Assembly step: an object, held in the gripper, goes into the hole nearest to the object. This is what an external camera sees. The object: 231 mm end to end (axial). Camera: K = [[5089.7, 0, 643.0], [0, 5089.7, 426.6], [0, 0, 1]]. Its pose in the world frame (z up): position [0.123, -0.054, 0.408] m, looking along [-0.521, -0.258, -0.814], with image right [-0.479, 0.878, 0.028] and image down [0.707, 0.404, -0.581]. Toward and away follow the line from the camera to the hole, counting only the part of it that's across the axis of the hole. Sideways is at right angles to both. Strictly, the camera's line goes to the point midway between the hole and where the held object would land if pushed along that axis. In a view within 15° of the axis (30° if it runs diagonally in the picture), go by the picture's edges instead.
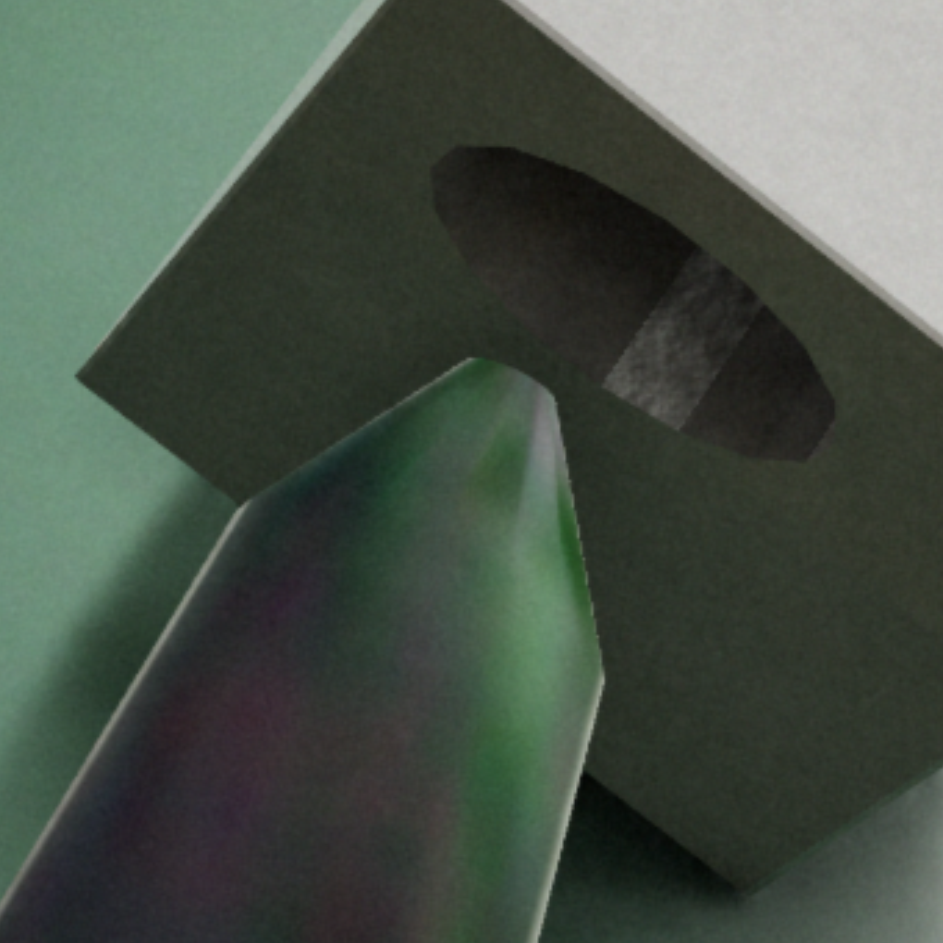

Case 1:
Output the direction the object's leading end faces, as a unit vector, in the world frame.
[-0.98, -0.17, 0.09]

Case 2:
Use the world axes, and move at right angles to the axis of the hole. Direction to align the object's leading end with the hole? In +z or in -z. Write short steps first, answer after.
Move right ≈ 4.5 mm, along [0.00, 0.95, -0.33]
Move away from the camera ≈ 0.9 mm, along [0.00, -0.33, -0.95]
z: 4.5 × -0.33 + 0.9 × -0.95 = -2.3 mm
Answer: -z

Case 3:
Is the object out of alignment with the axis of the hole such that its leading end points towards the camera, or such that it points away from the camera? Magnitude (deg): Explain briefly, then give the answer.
If it were straight, the object would be seen about 59° from end-on
It's seen about 62° from end-on
Its tail end leans 62 - 59 = 3° away from the camera, so its leading end points towards the camera
Answer: towards, 3°

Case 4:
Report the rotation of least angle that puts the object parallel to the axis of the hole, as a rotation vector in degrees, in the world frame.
[0, -5, -10]

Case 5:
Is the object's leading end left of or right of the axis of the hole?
left

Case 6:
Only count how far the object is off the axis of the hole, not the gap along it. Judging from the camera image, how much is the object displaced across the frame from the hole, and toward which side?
4.5 mm toward the left

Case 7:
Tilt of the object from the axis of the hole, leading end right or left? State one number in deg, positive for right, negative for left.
-11
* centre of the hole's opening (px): (633, 305)
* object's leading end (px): (510, 383)
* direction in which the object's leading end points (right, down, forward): [0.33, -0.81, 0.48]
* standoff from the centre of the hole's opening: 13.1 mm
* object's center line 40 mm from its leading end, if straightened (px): (245, 760)
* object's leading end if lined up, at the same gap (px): (553, 420)
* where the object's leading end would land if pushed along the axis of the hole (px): (590, 268)
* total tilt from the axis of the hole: 11°
